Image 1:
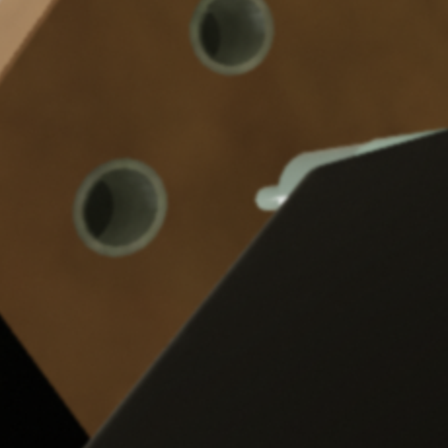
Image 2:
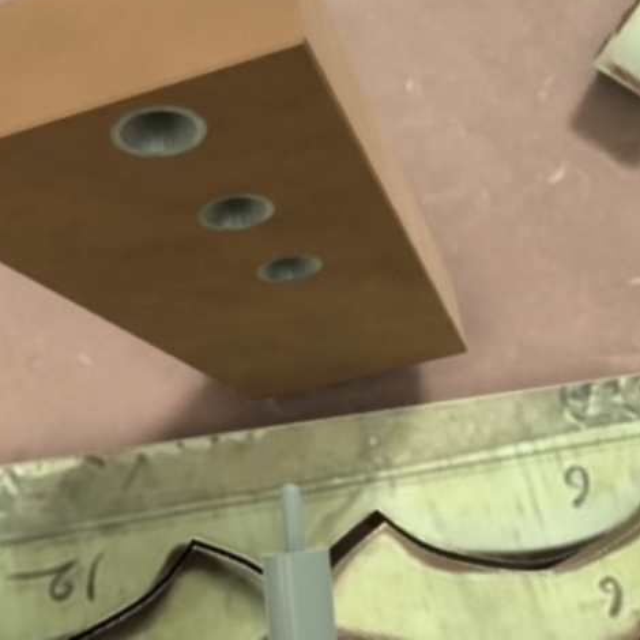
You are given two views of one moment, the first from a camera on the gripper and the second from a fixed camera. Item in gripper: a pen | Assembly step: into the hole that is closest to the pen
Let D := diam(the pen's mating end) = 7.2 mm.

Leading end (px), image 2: [289, 483]
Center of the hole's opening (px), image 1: [120, 207]
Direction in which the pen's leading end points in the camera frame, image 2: [-0.09, -0.96, 0.25]
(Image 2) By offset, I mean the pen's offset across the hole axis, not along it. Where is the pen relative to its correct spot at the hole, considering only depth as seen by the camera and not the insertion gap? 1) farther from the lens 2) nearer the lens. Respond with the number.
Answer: 2
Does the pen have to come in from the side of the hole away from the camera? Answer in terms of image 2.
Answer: No
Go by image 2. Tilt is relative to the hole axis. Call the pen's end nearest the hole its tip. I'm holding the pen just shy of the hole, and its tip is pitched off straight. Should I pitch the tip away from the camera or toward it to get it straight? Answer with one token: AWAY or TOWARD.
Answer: AWAY
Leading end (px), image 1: [260, 199]
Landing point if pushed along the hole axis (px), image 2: [249, 203]
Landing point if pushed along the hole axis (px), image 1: [95, 207]
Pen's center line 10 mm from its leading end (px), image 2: [297, 579]
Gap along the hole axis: 34.6 mm
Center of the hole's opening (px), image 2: [235, 212]
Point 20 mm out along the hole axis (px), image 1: [212, 203]
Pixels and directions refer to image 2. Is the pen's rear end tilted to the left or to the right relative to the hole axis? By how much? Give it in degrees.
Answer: Left, 3°
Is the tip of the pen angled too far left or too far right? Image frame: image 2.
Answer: Too far right
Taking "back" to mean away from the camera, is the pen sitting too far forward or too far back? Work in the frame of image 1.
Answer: too far forward
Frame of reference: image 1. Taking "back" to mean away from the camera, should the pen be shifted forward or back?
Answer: back
